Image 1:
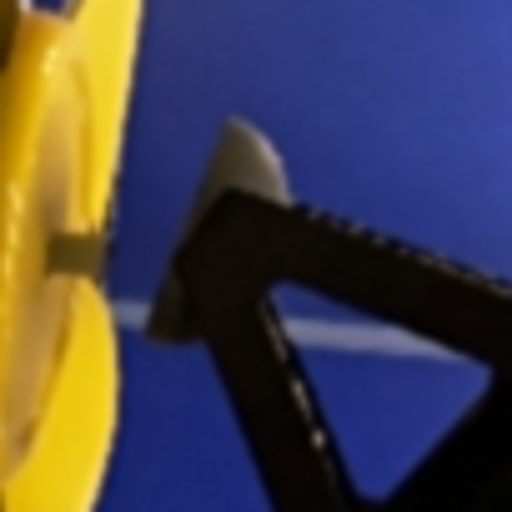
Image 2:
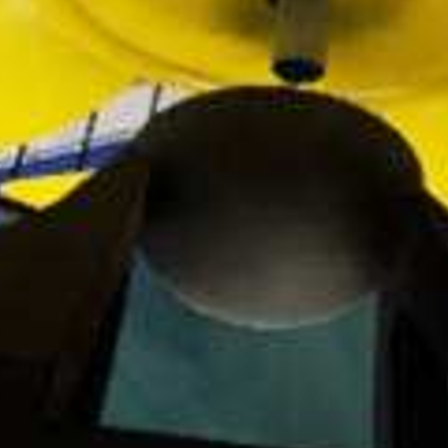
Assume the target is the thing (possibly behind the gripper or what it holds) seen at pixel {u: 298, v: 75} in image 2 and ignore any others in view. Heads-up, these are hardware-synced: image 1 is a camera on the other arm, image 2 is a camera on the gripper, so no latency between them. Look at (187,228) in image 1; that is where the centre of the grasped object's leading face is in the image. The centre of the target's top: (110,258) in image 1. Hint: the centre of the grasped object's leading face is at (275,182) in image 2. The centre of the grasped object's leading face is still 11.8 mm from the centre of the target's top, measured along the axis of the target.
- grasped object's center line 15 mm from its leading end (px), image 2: (263,292)
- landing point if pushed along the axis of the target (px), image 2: (284,92)
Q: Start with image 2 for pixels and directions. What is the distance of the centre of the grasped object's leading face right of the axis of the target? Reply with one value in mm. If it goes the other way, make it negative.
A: -1.6
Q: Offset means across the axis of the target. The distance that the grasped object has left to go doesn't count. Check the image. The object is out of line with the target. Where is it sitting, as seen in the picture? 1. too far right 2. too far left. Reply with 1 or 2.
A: 2
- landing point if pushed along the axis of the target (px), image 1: (116,221)
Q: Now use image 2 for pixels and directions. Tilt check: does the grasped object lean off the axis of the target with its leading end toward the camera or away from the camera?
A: away
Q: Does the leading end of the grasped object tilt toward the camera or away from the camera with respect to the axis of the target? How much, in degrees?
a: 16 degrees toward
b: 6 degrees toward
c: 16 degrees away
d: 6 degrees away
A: c
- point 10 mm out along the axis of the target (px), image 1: (171,265)
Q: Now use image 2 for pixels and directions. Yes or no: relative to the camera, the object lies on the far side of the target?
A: Yes
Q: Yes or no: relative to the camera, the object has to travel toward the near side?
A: Yes
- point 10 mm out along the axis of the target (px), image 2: (290,152)
